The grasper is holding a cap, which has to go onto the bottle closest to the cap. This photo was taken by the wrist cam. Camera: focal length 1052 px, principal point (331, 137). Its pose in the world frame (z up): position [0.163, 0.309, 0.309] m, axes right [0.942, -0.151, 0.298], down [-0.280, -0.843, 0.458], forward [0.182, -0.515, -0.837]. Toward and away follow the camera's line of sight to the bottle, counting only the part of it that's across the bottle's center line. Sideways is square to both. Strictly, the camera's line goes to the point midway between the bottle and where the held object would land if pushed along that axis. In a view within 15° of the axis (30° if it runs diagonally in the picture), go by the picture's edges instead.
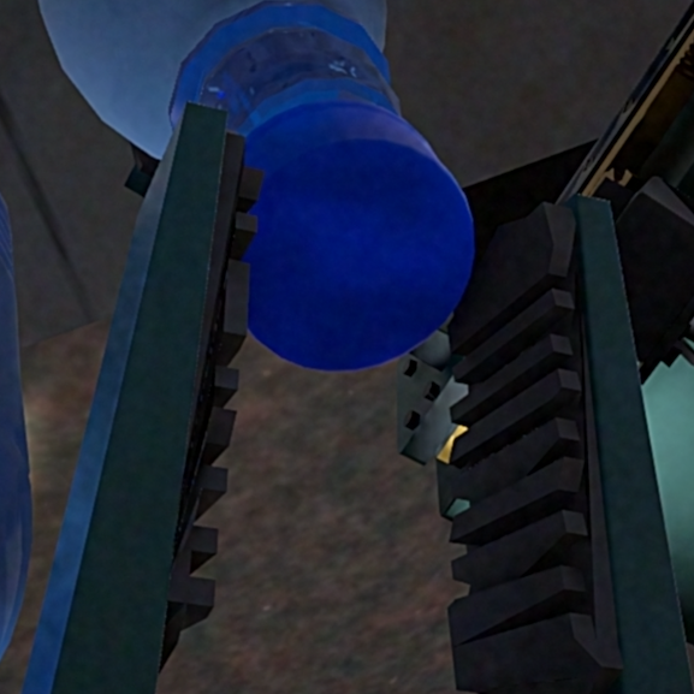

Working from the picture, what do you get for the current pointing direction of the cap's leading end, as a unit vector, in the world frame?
[0.04, -0.13, -0.99]
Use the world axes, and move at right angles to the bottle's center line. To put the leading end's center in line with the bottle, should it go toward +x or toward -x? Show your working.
Move to the right ≈ 1.9 mm, along [0.96, 0.28, 0.00]
Move further from the camera ≈ -2.1 mm, along [0.28, -0.96, 0.00]
x: 1.9 × 0.96 + -2.1 × 0.28 = 1.2 mm
Answer: +x
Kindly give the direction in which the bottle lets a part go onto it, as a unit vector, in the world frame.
[0.00, 0.00, -1.00]
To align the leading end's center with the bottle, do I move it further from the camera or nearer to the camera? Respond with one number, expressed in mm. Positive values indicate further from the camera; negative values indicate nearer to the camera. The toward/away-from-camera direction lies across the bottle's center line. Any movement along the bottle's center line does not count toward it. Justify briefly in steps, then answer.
Leading end at (328, 213), bottle at (318, 165)
Gap along the axis ≈ 6.9 mm
Pushed straight on, it lands at (312, 185)
Its miss has a component of 13.7 px further from the camera
Scale that way ≈ 6.58 px/mm
Offset = 13.7 / 6.58 = 2.1 mm
Answer: -2.1
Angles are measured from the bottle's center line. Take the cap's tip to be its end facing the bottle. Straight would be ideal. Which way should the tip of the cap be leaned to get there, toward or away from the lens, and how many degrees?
Toward the lens, 8°
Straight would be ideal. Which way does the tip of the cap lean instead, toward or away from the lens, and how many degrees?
Away from the lens, 8°
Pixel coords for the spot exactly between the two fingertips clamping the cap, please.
(365, 217)
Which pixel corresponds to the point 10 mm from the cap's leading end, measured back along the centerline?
(349, 251)
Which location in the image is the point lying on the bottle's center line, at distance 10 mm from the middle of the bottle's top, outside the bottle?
(343, 206)
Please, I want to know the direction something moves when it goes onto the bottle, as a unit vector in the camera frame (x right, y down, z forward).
[-0.30, -0.46, 0.84]
